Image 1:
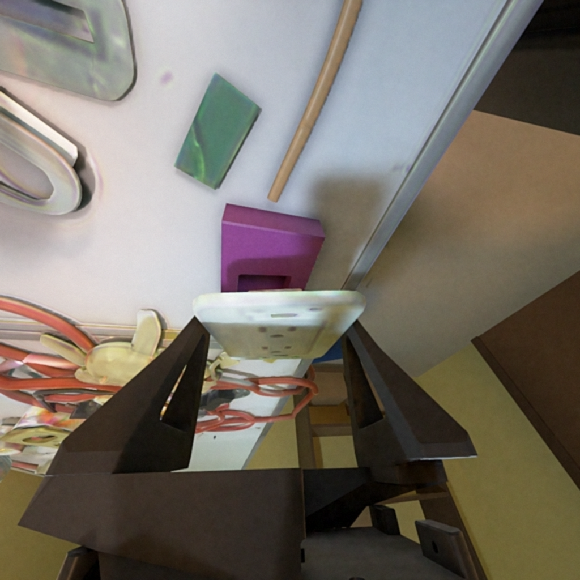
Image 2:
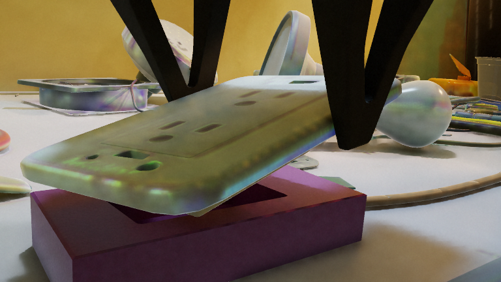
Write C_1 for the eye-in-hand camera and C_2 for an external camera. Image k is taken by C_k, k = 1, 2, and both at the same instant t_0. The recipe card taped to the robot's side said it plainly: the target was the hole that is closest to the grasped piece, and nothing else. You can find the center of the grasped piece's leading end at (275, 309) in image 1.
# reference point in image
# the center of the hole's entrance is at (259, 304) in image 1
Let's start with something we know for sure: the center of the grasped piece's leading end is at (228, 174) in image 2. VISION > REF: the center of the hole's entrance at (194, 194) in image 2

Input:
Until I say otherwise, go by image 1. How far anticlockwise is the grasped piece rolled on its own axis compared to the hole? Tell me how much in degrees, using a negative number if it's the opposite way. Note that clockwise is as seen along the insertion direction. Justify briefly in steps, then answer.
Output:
Across its leading end, its midline runs from (251, 308) to (298, 309)
Matched to the hole, that would run from (251, 306) to (297, 311)
So it's rolled about 11° anticlockwise
So: +11

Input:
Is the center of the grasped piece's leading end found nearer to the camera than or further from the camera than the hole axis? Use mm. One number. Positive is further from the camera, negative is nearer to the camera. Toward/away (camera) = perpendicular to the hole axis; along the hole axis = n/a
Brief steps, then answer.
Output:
Image 1: leading end at (275, 309), hole at (259, 304)
Image 2: leading end at (228, 174), hole at (194, 194)
Let g be the gap along the axis, d the offset away from image 1's camera, and s the offset to the right in image 1
s ≈ 11.5 mm
In image 1 it looks 3.0 mm out along the axis: 0.77 g + 0.64 d - 0.03 s = 3.0
In image 2 it looks 7.5 mm out along the axis: 0.94 g - 0.2 d - 0.26 s = 7.5
Solving: g = 9.8 mm, d = -6.5 mm
So: -6.5

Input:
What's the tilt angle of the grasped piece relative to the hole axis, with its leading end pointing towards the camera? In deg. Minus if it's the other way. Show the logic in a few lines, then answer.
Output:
If it were straight, the grasped piece would be seen about 51° from end-on
It's seen about 65° from end-on
Its back end leans 65 - 51 = 14° further from the camera, so its leading end points nearer to the camera
So: +14

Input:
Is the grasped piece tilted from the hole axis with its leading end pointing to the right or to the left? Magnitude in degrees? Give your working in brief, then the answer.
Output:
Leading end at (275, 309)
20 mm back along its center line: (274, 336)
If it were straight, that would be at (276, 333)
The difference has a component of 1.7 px to the left
At about 1.53 px/mm, that's 1.7 / 1.53 = 1.1 mm
Its back end leans asin(1.1 / 20) = 3° that way, so its leading end points to the right
So: 3 degrees right
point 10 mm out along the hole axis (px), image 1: (259, 315)
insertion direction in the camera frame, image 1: [-0.08, -0.72, 0.69]
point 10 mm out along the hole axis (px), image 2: (195, 169)
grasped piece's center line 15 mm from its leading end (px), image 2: (221, 136)
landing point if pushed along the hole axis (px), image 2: (226, 199)
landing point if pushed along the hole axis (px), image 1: (274, 299)

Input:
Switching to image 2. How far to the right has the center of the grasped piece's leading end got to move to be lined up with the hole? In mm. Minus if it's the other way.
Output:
-12.2

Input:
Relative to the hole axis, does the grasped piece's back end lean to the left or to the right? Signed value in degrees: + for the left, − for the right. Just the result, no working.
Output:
+13

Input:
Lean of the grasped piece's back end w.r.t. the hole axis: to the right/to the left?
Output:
left
